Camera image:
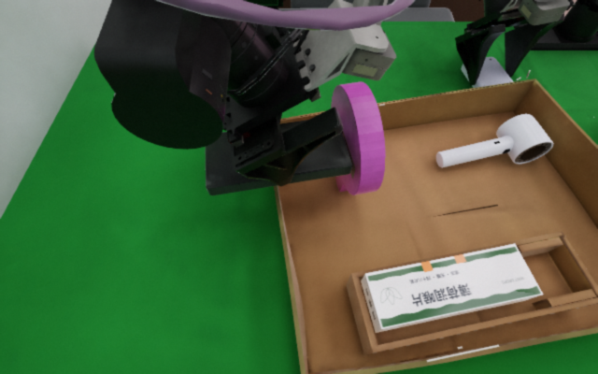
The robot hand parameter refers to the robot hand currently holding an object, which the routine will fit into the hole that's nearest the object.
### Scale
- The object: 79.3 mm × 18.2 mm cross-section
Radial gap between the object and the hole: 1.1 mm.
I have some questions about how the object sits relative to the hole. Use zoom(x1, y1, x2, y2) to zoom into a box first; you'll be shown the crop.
zoom(170, 30, 400, 260)
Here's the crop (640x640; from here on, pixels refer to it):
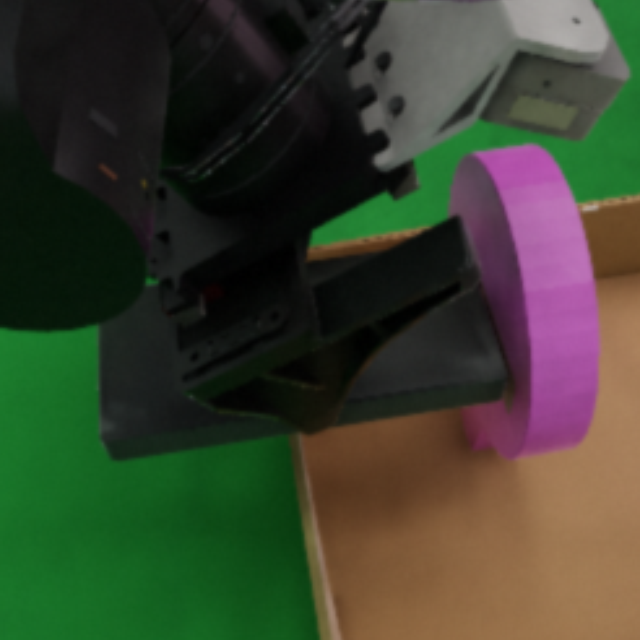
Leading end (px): [484, 316]
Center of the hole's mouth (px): [482, 310]
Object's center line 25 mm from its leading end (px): [427, 325]
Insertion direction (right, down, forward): [0.98, -0.17, 0.07]
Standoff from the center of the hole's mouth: 3.2 mm
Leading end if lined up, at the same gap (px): [475, 312]
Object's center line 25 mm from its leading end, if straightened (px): [427, 325]
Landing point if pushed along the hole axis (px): [491, 315]
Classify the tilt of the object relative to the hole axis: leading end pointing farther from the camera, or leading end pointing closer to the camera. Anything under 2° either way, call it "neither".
neither
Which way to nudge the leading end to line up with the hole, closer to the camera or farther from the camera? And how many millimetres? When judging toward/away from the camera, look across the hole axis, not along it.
Can't tell exactly from this view: probably between 2.0 mm farther and 23.0 mm farther. A closer look or another angle would help.
